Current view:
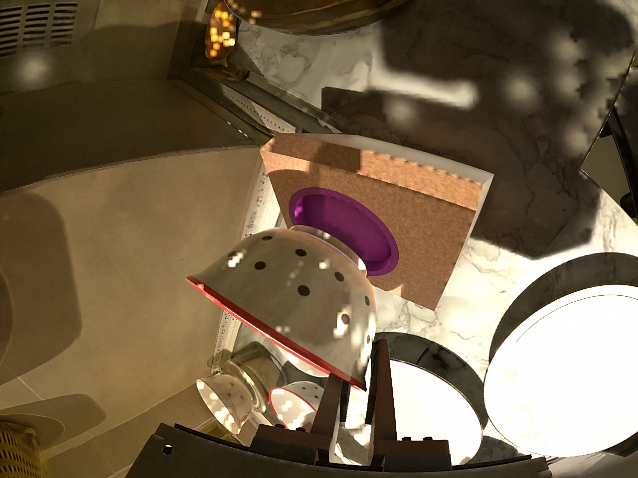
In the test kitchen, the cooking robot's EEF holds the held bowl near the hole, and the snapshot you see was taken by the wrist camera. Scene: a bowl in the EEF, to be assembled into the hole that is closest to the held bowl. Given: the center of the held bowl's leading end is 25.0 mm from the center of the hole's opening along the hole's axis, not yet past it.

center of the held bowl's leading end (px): [326, 254]
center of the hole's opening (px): [340, 236]
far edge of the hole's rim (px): [326, 256]
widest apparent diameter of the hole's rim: 110 px
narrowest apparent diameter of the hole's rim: 57 px
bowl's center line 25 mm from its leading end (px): [305, 288]
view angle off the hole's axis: 60°
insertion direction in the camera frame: [0.52, -0.72, 0.46]
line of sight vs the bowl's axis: 69°
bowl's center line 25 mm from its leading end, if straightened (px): [304, 287]
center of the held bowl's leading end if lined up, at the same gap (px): [321, 263]
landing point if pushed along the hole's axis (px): [346, 225]

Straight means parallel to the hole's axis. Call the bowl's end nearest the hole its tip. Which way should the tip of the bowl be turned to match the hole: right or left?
Right

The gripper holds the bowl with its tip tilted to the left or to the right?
The tip is tilted to the left.

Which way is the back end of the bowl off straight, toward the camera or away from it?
Away from the camera, by 5°.

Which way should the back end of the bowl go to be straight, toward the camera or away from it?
Toward the camera, by 5°.

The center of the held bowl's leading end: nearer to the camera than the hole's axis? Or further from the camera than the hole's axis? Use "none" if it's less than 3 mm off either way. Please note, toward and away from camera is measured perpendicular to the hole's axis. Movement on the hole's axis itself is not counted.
nearer

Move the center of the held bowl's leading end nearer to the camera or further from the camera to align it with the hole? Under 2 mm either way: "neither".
further
